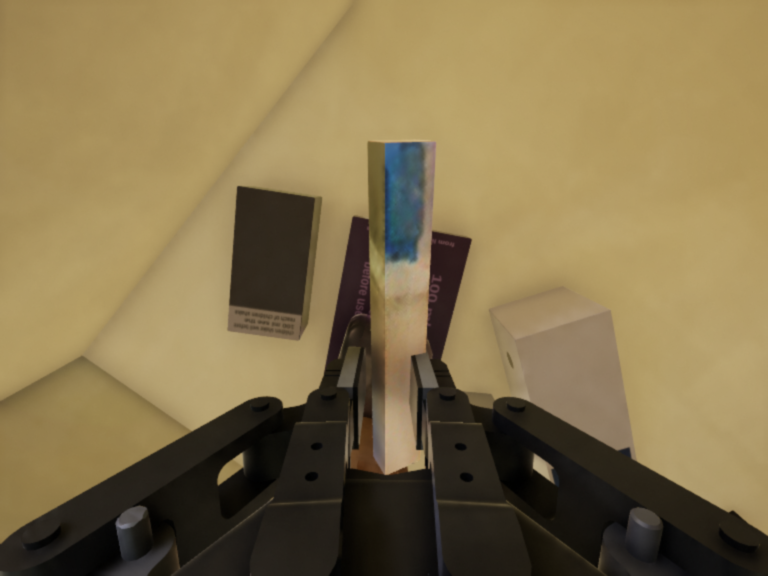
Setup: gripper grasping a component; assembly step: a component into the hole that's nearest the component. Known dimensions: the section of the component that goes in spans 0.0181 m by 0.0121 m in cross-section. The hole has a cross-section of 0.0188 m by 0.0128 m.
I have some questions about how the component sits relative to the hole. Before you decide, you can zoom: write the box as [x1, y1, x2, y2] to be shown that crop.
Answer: [310, 320, 490, 500]
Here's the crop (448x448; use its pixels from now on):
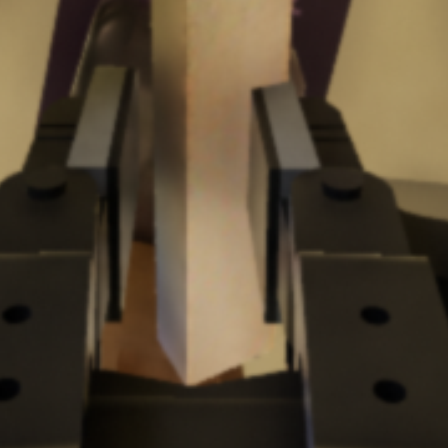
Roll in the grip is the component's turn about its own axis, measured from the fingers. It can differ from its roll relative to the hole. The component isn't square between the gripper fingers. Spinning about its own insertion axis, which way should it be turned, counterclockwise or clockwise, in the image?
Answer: clockwise
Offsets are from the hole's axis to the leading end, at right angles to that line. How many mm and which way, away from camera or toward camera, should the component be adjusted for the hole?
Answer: 8 mm toward the camera.
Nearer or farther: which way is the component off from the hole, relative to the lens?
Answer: Farther
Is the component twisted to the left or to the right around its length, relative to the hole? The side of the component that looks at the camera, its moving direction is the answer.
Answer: right
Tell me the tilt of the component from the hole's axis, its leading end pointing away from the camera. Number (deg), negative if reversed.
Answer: 13
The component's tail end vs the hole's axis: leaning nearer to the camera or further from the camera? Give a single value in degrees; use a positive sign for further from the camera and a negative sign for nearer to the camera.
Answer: -13
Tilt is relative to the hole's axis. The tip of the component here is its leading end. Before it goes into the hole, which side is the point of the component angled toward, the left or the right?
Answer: It's angled toward the right.
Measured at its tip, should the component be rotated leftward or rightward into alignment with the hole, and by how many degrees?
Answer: Leftward, 13°
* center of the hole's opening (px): (169, 384)
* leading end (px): (215, 344)
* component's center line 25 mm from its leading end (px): (217, 236)
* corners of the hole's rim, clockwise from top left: (118, 347), (219, 369), (223, 424), (115, 401)
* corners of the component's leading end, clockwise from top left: (155, 339), (241, 304), (275, 350), (186, 390)
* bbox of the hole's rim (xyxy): [115, 347, 223, 424]
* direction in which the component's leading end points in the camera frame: [0.00, 0.92, 0.40]
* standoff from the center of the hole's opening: 5 mm
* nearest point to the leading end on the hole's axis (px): (177, 361)
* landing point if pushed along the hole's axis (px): (207, 367)
